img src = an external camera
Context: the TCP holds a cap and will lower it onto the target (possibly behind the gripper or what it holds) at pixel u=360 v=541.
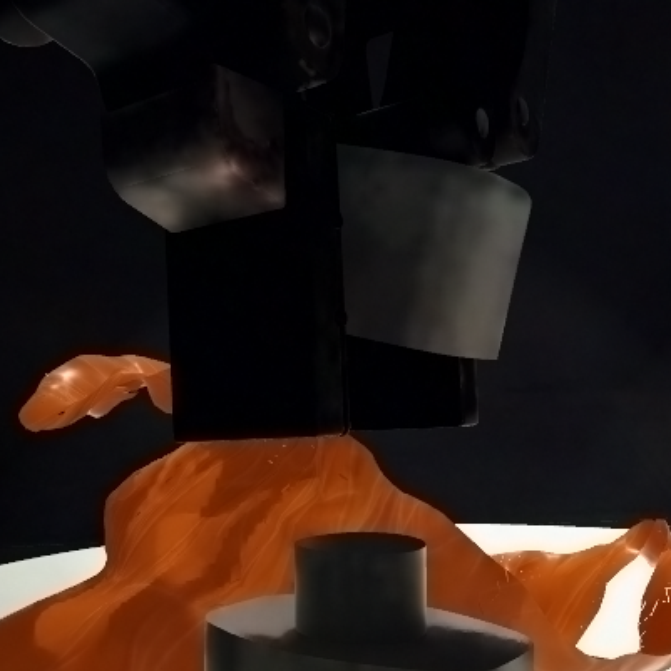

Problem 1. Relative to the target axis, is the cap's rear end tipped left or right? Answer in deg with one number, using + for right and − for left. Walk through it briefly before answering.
Leading end at x=329, y=325
20 mm back along its center line: x=357, y=176
If it were straight, that would be at x=329, y=178
The difference has a component of 28.4 px right
At about 7.48 px/mm, that's 28.4 / 7.48 = 3.8 mm
Its rear end leans asin(3.8 / 20) = 11° that way, so its leading end points left
So: 11
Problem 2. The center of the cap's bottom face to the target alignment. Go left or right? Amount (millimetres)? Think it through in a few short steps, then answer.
Leading end at x=329, y=325, target at x=360, y=541
Gap along the axis ≈ 29.4 mm
Pushed straight on, it lands at x=328, y=541
Its miss has a component of 31.5 px left
Scale that way ≈ 7.35 px/mm
Offset = 31.5 / 7.35 = 4.3 mm
So: Right, 4.3 mm
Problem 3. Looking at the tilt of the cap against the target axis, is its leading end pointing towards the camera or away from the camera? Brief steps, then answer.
If it were straight, the cap would be seen about 96° from end-on
It's seen about 87° from end-on
Its rear end leans 96 - 87 = 9° towards the camera, so its leading end points away from the camera
So: Away
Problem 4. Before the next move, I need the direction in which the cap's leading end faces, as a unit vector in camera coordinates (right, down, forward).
[-0.18, 0.97, 0.16]
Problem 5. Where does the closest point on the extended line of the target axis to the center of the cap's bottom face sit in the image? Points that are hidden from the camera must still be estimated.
x=360, y=325
